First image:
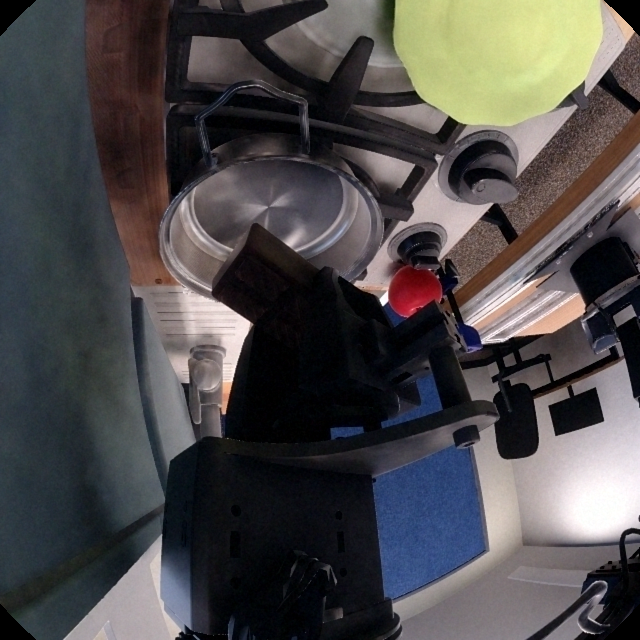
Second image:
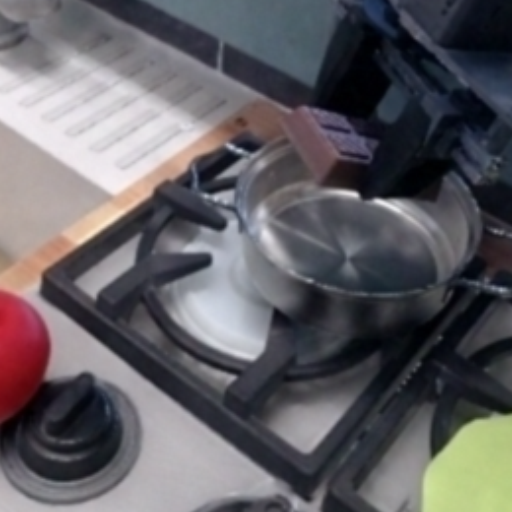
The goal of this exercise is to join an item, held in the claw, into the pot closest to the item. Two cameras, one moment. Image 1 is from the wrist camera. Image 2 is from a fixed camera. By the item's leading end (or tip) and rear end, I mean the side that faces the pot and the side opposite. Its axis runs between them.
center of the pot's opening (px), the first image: [272, 252]
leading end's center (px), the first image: [303, 304]
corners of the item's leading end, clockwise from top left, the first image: [255, 219], [394, 328], [338, 365], [211, 280]
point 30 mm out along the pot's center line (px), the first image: [278, 313]
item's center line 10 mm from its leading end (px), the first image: [299, 321]
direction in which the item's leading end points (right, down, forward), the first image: [0.11, -0.65, 0.75]
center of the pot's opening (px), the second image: [357, 202]
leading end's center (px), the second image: [358, 163]
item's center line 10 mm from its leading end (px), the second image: [373, 144]
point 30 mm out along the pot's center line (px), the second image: [368, 142]
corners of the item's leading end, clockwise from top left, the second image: [274, 120], [391, 144], [436, 204], [318, 186]
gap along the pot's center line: 26.9 mm
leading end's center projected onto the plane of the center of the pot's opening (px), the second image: [348, 217]
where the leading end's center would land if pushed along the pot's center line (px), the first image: [295, 250]

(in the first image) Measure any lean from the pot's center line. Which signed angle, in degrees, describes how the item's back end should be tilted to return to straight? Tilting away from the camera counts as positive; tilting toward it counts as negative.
+24°

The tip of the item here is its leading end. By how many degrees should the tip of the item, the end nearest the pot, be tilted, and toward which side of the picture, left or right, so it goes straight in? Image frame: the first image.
15° to the left

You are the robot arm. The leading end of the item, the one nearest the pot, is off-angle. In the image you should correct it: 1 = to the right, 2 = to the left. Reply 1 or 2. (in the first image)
2

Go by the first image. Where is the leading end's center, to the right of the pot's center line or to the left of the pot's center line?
right
